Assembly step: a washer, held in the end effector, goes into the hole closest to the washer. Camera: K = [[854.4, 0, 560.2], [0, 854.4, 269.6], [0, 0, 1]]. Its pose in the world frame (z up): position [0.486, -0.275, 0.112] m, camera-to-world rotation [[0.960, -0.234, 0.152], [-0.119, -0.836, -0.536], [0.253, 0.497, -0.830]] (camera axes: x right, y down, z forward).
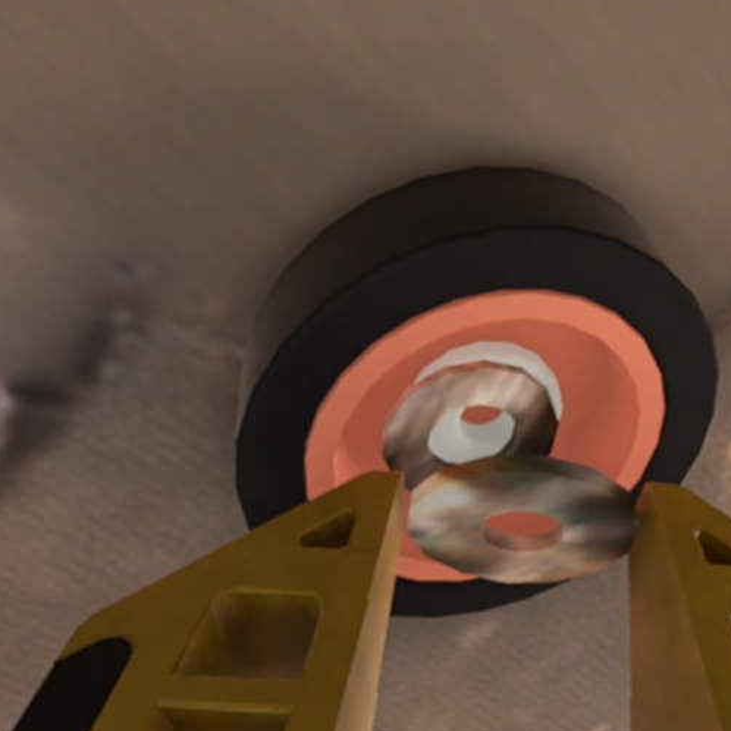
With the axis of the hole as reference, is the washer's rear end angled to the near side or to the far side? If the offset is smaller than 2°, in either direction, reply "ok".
far side
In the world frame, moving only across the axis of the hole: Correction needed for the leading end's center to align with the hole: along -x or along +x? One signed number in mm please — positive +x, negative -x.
-1.7
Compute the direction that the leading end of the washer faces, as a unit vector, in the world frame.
[0.28, 0.22, -0.94]
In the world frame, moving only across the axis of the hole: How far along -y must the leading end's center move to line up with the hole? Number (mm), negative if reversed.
-1.5
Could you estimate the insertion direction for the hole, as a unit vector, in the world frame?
[0.00, 0.00, -1.00]
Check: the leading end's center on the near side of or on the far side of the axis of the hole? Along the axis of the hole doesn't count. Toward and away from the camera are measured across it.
far side
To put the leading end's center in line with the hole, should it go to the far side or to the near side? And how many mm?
near side, 1.6 mm
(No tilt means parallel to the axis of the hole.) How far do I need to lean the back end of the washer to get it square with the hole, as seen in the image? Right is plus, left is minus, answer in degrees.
16.6°
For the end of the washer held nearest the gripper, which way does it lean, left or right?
left
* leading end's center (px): (523, 515)
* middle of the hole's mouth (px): (492, 450)
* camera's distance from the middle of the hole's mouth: 12.4 cm
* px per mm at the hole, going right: 7.1
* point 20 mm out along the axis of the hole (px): (522, 559)
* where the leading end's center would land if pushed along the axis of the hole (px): (505, 454)
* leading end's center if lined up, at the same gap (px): (509, 511)
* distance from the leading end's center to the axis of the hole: 2.3 mm
